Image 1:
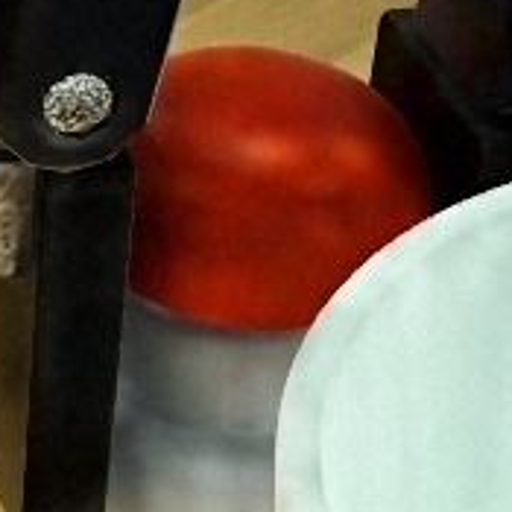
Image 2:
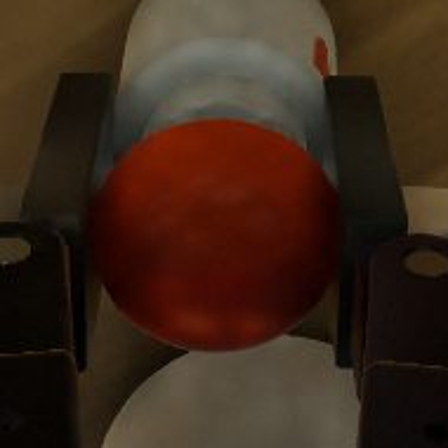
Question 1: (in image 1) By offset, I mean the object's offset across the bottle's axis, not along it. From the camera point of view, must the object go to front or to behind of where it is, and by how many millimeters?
To behind, 2 mm

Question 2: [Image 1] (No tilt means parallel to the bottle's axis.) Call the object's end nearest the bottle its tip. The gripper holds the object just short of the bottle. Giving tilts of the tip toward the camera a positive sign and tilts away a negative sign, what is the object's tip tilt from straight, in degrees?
-7°

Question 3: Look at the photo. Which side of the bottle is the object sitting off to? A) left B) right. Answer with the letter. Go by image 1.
B

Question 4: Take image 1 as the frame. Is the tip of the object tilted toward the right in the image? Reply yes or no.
no

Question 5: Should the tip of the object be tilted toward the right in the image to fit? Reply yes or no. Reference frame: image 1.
yes

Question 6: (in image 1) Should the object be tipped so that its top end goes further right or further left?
left
